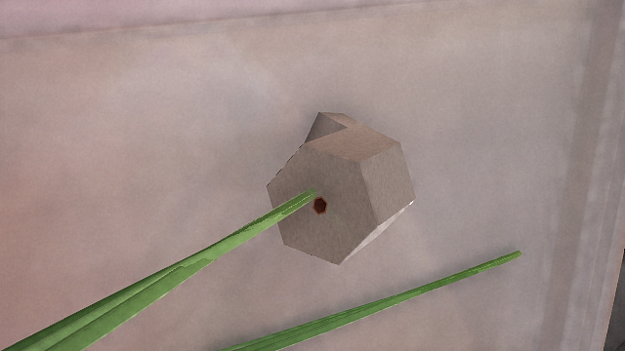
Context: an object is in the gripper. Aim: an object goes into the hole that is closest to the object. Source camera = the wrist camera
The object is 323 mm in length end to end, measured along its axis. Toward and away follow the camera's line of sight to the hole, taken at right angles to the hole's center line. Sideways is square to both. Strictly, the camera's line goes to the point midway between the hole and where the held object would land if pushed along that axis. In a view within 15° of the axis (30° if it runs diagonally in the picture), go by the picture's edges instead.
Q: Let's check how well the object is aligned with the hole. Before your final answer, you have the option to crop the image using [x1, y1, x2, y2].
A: [280, 150, 380, 250]
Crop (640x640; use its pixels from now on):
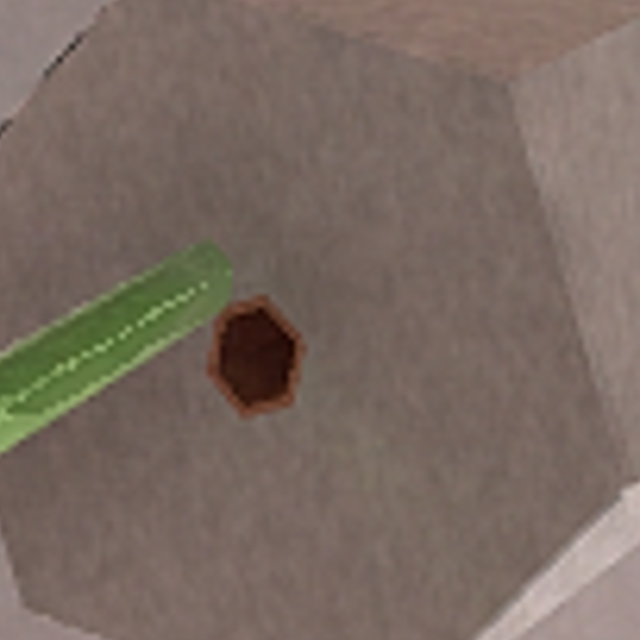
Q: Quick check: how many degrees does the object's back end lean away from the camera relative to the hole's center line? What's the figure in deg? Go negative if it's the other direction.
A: -5.8
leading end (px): [208, 275]
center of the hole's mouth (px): [255, 357]
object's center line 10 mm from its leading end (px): [131, 319]
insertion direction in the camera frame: [0.44, -0.20, 0.87]
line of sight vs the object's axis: 23.9°
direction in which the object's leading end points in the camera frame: [0.35, -0.18, 0.92]
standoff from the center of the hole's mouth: 0.9 mm
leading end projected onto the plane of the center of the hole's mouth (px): [217, 271]
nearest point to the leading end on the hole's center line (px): [247, 362]
